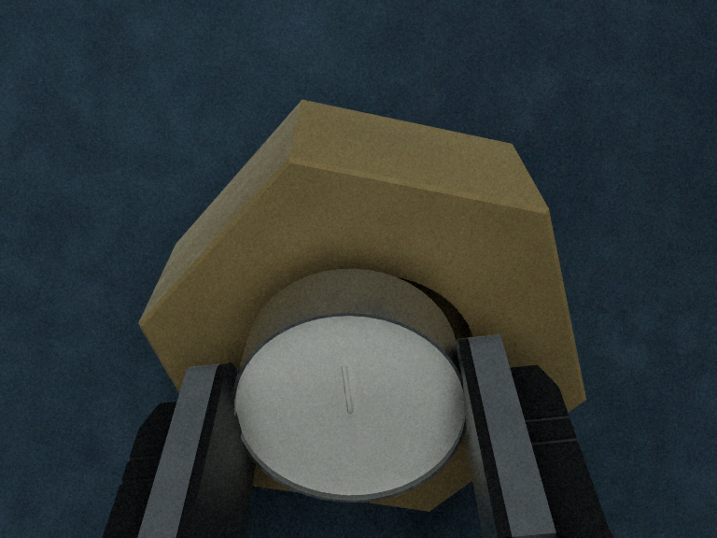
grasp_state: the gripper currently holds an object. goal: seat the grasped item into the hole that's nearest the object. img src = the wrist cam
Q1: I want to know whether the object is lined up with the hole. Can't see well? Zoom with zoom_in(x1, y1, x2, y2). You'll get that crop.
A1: zoom_in(130, 128, 540, 538)
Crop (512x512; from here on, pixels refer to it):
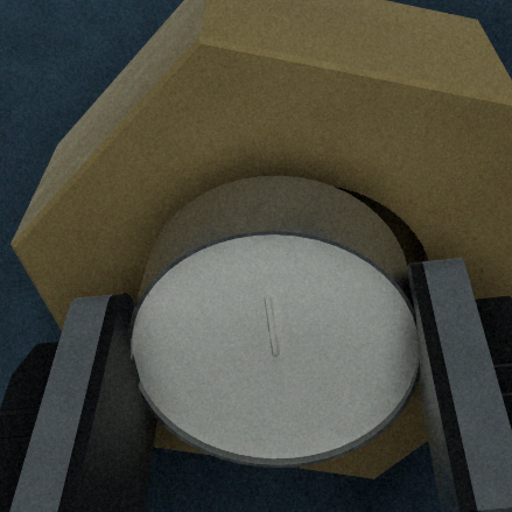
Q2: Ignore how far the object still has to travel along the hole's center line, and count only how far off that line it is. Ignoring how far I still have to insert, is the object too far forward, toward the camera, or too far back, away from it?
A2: It's too far forward.
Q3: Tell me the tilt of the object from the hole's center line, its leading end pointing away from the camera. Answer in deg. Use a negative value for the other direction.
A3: 4
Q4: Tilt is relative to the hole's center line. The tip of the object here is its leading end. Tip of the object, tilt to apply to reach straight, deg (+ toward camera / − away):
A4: 4°
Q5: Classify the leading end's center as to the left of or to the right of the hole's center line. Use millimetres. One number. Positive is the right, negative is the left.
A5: -4
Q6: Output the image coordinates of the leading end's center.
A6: (277, 291)
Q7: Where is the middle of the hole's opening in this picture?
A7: (300, 296)
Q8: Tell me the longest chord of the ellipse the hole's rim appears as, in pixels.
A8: 264 px
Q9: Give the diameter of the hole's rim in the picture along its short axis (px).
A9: 208 px
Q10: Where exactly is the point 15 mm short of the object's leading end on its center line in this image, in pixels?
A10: (274, 358)
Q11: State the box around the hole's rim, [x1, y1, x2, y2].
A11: [169, 184, 433, 391]
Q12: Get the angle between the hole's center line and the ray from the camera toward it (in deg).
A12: 39°
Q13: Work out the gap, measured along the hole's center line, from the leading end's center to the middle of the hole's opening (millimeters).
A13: 6 mm
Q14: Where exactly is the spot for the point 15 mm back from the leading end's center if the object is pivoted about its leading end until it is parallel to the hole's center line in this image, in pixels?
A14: (276, 364)
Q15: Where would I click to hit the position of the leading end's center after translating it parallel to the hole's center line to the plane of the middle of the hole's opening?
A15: (277, 264)
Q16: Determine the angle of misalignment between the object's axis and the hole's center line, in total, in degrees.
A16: 4°
